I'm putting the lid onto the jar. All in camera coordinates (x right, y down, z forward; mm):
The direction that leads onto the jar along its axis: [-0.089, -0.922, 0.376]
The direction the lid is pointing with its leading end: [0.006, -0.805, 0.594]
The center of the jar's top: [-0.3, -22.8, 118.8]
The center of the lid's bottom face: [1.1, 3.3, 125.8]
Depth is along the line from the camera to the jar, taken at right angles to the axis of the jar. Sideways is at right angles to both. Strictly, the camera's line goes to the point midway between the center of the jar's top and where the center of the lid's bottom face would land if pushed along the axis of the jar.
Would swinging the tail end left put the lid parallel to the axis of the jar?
no

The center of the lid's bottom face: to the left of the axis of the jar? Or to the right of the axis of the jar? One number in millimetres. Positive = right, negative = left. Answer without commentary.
-1.3

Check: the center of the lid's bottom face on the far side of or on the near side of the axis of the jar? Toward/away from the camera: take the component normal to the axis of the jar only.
far side

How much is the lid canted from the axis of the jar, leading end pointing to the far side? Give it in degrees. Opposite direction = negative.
15
